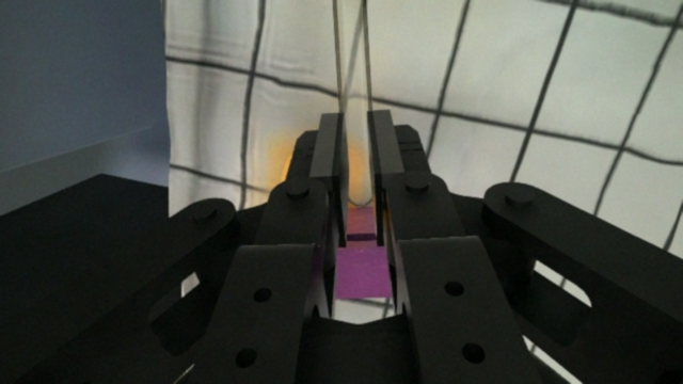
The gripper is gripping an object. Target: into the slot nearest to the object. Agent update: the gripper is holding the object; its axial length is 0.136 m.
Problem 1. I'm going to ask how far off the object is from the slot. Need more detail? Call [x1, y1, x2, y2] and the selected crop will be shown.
[270, 70, 490, 290]
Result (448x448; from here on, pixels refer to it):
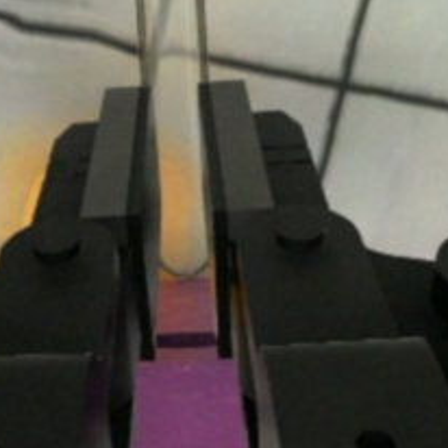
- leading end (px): [185, 276]
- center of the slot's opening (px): [188, 340]
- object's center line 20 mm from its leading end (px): [179, 162]
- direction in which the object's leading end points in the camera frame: [0.07, 0.92, 0.40]
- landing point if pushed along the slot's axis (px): [189, 353]
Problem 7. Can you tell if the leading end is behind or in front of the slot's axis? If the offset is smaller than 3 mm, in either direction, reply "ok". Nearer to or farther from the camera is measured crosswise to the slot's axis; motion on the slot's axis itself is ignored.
in front
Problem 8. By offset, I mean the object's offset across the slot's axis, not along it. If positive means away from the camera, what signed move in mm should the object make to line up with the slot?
+5.2 mm
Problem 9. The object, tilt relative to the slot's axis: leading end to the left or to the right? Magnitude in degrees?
0.3° right
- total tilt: 4.8°
